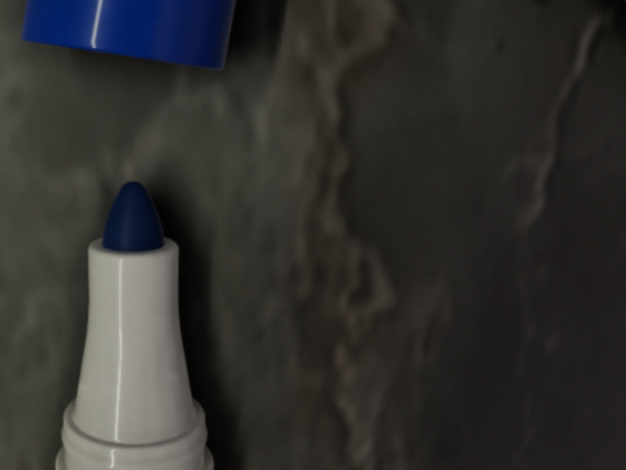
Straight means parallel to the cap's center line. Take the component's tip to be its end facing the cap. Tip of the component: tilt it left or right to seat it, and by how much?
Right by 9°

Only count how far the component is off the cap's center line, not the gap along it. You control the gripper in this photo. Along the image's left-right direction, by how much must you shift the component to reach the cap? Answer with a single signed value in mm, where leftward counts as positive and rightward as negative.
+2.2 mm
